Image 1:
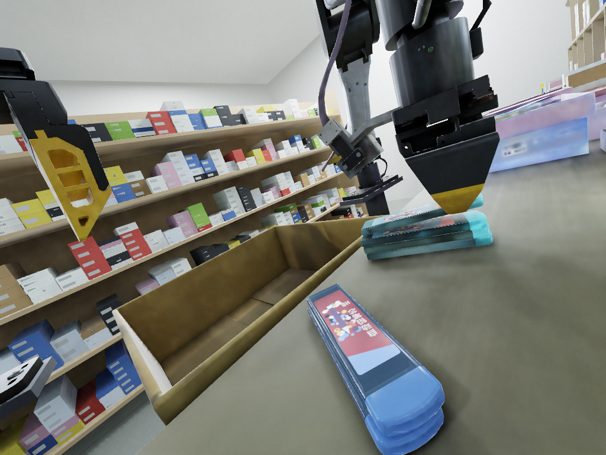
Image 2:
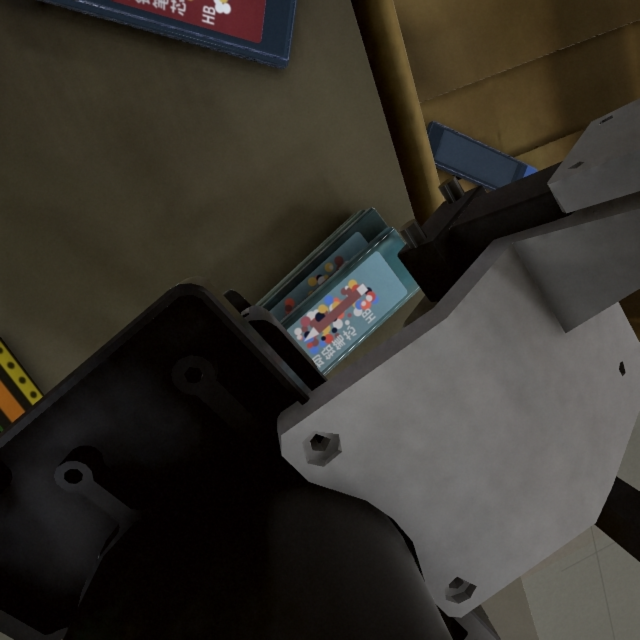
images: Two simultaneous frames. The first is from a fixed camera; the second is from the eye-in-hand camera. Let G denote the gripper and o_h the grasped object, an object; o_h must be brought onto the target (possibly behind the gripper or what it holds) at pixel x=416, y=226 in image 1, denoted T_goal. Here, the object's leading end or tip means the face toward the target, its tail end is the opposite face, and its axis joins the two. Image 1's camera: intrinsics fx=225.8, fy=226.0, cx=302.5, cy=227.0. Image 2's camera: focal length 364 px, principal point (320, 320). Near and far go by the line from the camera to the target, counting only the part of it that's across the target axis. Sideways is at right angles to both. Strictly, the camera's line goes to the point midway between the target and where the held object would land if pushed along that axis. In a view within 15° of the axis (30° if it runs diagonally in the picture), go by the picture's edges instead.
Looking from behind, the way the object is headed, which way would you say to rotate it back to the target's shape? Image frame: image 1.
Counterclockwise.
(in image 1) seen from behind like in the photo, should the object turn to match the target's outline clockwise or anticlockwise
anticlockwise
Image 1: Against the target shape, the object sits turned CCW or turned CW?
CW
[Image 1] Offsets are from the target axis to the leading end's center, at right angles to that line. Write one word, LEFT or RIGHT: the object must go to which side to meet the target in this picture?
LEFT
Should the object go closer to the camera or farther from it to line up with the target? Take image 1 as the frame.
Closer
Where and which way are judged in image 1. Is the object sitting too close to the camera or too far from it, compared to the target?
Too far
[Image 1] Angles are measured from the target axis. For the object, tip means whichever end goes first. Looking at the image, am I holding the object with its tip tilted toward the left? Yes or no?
No
